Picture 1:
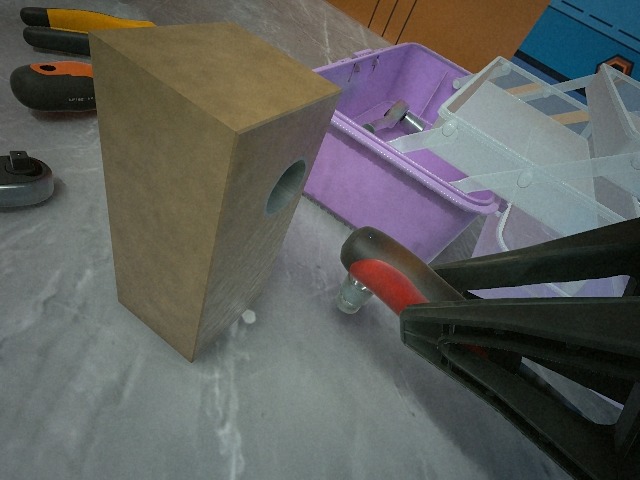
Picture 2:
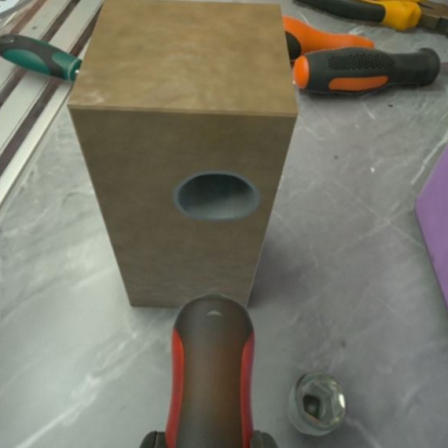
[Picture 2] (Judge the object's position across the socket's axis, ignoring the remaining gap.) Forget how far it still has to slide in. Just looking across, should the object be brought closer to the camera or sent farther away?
closer
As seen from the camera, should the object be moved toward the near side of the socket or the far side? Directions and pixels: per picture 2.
near
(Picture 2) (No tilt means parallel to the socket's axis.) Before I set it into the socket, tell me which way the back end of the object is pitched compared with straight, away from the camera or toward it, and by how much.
Away from the camera by 5°
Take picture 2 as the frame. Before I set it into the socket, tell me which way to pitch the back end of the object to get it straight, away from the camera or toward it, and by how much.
Toward the camera by 5°
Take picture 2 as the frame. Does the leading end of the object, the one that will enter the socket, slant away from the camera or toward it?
toward
